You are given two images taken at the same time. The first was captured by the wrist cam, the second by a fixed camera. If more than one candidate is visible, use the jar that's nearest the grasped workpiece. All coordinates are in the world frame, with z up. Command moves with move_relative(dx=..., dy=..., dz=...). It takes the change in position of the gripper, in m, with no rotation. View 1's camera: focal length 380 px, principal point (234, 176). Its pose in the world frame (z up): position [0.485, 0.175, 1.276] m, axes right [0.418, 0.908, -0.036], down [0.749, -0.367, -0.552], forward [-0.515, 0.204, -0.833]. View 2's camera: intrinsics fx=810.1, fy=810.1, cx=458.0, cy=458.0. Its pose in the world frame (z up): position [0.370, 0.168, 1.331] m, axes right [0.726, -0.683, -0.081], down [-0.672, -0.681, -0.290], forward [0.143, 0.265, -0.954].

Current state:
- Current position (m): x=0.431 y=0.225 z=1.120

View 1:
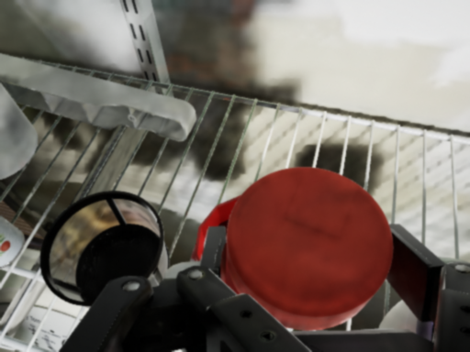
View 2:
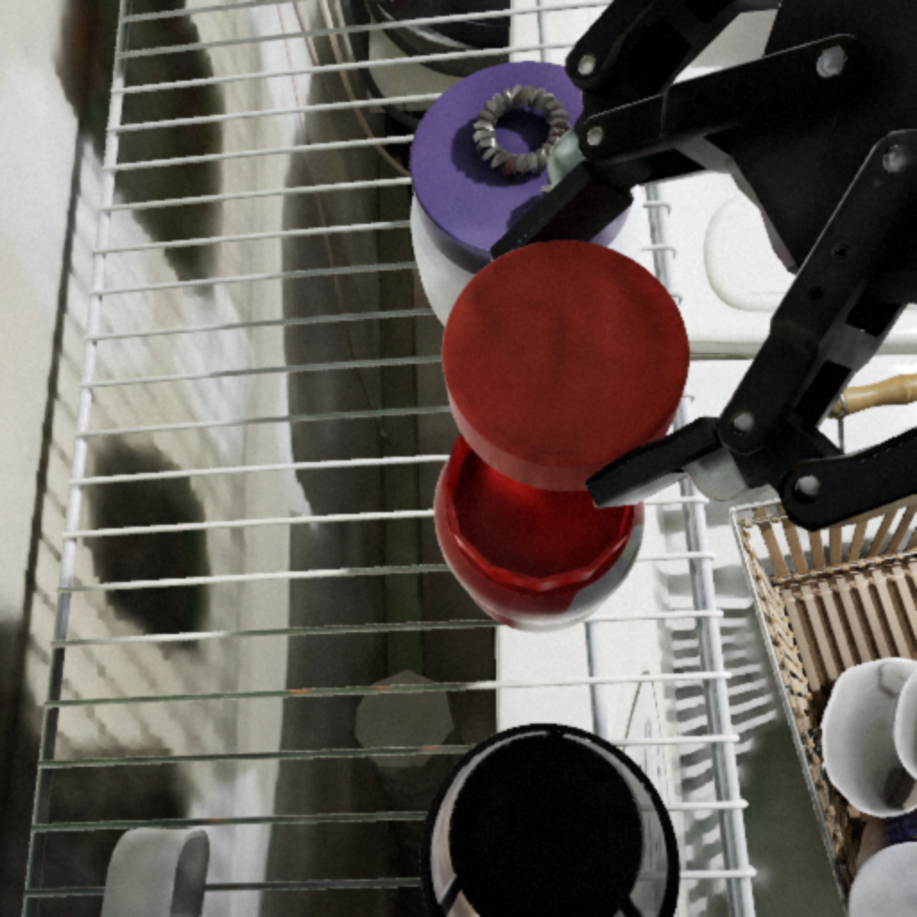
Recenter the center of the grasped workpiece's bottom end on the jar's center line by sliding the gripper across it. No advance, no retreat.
move_relative(dx=-0.021, dy=-0.013, dz=0.000)

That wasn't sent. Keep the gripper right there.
move_relative(dx=0.000, dy=0.000, dz=0.000)
